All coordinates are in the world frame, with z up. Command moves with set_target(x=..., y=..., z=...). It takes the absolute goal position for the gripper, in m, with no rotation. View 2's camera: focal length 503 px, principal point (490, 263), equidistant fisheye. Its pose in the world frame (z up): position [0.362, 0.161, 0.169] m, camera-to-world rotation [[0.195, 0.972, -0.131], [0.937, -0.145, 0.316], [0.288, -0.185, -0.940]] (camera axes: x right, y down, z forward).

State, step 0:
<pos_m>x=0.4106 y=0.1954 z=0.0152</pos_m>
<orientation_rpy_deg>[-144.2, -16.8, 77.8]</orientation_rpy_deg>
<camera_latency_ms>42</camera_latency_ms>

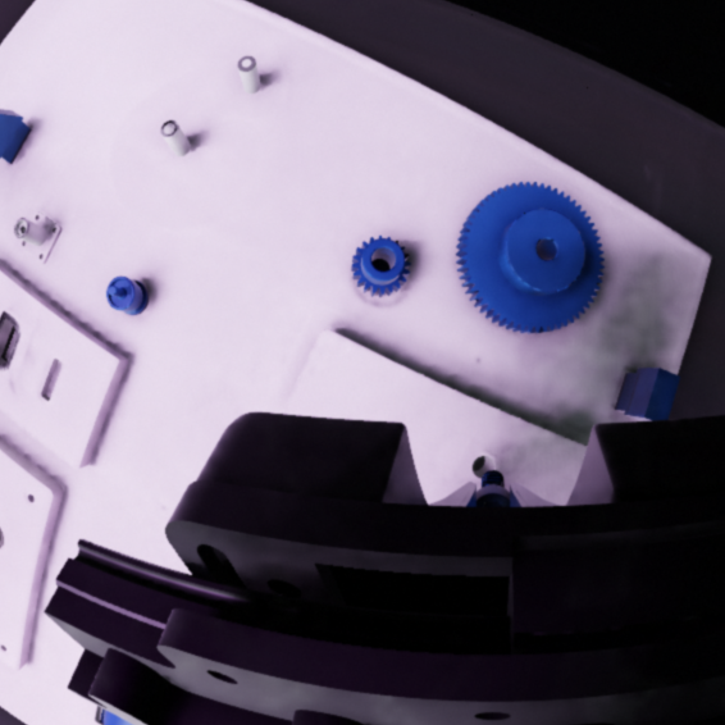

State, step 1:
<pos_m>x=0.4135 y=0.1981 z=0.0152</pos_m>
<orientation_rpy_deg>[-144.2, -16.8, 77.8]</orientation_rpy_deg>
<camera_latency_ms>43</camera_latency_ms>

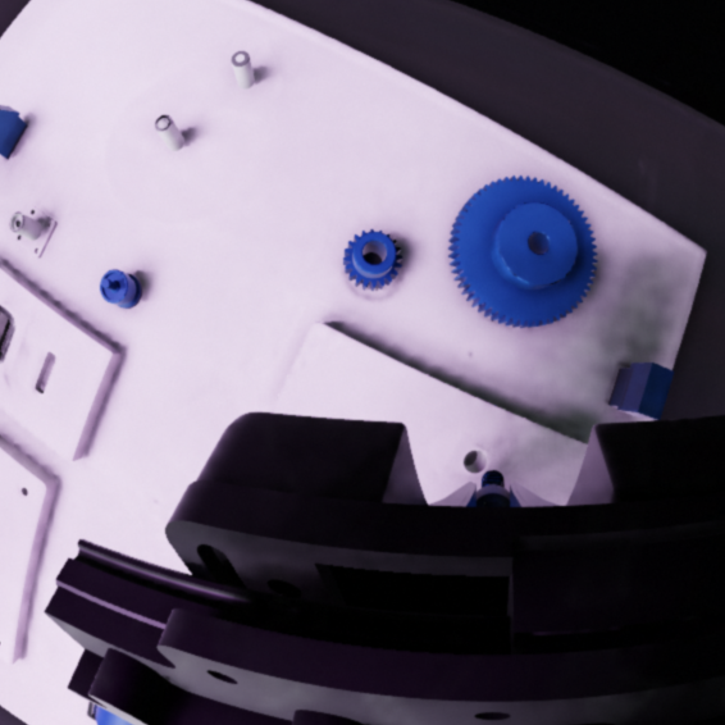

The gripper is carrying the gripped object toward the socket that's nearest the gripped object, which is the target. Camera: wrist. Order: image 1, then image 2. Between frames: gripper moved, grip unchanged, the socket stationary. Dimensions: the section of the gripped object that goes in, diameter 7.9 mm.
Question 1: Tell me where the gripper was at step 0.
x=0.4106 y=0.1954 z=0.0152
